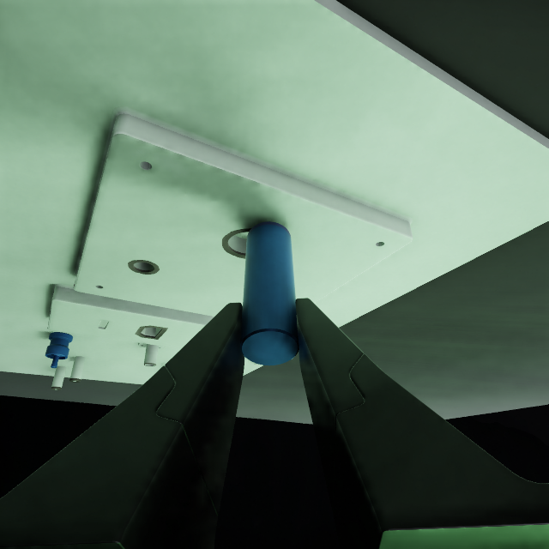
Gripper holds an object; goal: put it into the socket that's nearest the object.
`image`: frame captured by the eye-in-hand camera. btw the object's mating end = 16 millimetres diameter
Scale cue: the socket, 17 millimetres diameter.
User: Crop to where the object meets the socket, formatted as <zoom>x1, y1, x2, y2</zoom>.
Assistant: <zoom>120, 180, 420, 480</zoom>
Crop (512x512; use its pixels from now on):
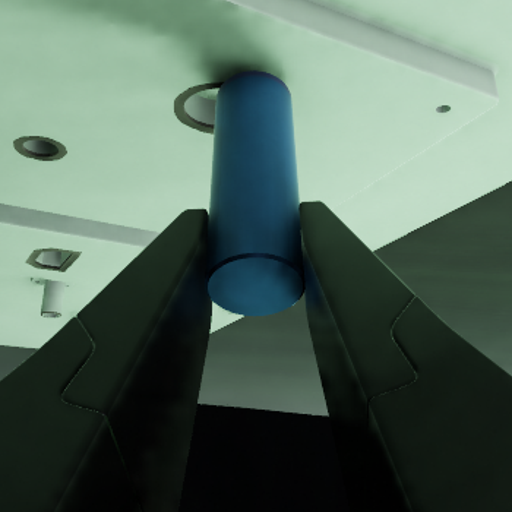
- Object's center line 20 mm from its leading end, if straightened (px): (254, 185)
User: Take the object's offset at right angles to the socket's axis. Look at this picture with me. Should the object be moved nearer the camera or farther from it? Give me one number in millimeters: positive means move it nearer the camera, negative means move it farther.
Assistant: -9.7 mm
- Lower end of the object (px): (253, 100)
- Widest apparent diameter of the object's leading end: 75 px
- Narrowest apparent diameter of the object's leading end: 60 px
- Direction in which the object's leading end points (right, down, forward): [-0.02, -0.67, 0.74]
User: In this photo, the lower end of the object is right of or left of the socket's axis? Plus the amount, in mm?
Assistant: 7.1 mm right
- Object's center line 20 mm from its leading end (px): (254, 164)
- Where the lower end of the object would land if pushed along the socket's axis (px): (253, 85)
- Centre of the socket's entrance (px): (221, 109)
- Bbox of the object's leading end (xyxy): [216, 69, 291, 129]
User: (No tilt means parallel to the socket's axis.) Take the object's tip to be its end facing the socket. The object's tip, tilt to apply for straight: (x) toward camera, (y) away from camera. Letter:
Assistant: x
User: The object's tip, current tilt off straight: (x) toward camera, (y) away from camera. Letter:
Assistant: y
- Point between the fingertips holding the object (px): (262, 219)
